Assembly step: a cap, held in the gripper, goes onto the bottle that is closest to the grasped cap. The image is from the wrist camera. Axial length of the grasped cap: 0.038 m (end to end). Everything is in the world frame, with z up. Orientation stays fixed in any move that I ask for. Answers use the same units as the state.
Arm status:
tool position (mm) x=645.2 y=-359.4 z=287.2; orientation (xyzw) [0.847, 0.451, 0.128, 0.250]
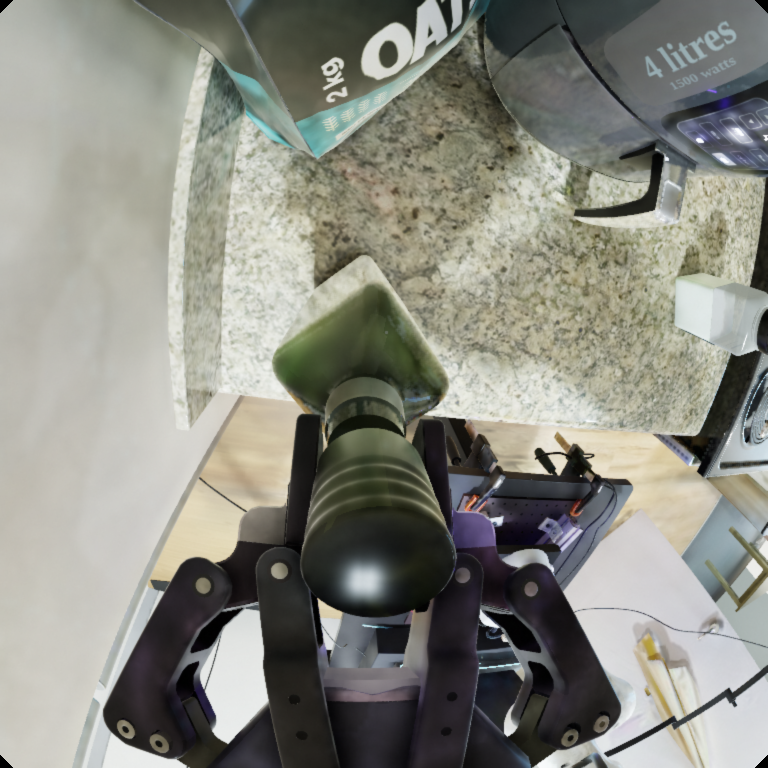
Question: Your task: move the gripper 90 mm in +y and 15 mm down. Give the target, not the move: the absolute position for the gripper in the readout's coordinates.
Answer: x=645.2 y=-269.4 z=272.2

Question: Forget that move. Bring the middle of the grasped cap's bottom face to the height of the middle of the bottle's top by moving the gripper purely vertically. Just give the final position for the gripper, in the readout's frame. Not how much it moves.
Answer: x=645.2 y=-359.4 z=263.6
